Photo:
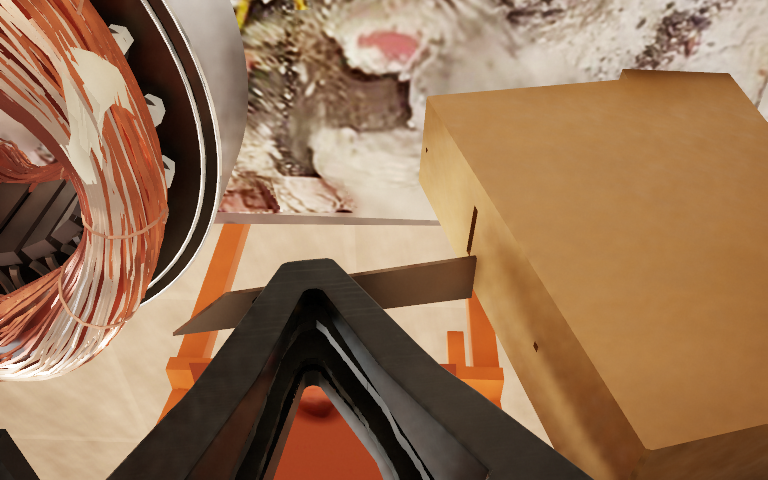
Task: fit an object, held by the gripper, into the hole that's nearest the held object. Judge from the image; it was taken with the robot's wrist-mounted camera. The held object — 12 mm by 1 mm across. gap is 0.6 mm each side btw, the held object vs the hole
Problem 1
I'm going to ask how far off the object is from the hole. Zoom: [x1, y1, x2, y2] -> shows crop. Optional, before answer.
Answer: [320, 170, 530, 380]
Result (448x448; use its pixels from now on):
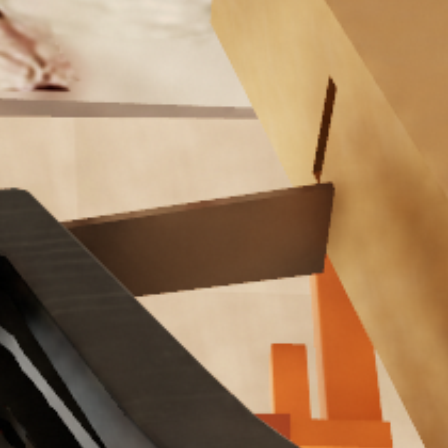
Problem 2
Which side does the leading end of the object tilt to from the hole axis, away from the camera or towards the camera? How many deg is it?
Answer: 1.7° towards
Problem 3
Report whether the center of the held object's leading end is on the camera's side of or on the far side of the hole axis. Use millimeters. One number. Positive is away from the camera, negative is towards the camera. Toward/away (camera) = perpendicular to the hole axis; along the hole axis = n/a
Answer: 2.7
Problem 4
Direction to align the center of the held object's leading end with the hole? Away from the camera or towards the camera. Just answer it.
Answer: towards
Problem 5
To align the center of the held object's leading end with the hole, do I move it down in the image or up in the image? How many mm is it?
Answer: 9.9 mm up
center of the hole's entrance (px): (324, 131)
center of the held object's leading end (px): (327, 228)
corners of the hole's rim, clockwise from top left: (329, 74), (337, 87), (319, 185), (312, 172)
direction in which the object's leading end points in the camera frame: [0.97, -0.13, 0.19]
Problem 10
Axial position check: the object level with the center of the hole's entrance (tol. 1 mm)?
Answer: yes
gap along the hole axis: 0.2 mm
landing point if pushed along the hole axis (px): (329, 228)
